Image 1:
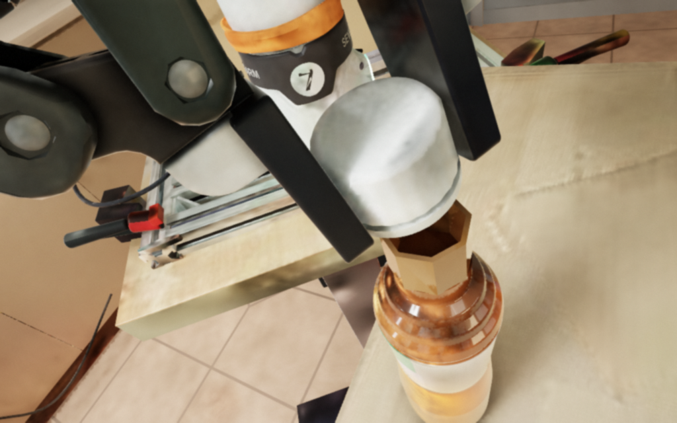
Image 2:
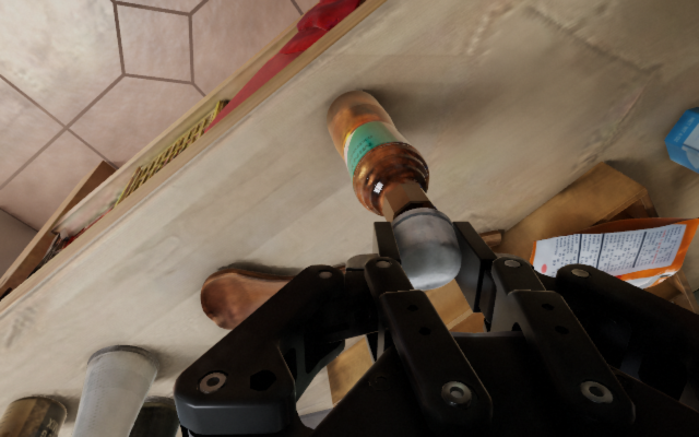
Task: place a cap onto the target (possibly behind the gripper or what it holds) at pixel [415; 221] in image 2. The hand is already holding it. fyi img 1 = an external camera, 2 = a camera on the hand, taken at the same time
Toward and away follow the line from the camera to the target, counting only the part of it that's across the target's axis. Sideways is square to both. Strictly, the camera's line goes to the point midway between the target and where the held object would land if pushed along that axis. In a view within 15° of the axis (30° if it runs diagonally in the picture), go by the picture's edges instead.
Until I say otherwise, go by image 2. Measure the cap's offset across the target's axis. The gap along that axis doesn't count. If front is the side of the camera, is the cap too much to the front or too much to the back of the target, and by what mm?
Too much to the front, 4.6 mm.
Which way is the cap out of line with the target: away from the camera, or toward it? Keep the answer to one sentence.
It is out of line toward the camera.
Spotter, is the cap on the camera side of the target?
Yes
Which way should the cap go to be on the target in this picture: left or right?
right
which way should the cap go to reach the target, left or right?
right
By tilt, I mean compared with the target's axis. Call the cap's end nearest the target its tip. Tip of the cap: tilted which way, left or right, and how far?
10° to the right
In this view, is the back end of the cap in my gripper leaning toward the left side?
Yes
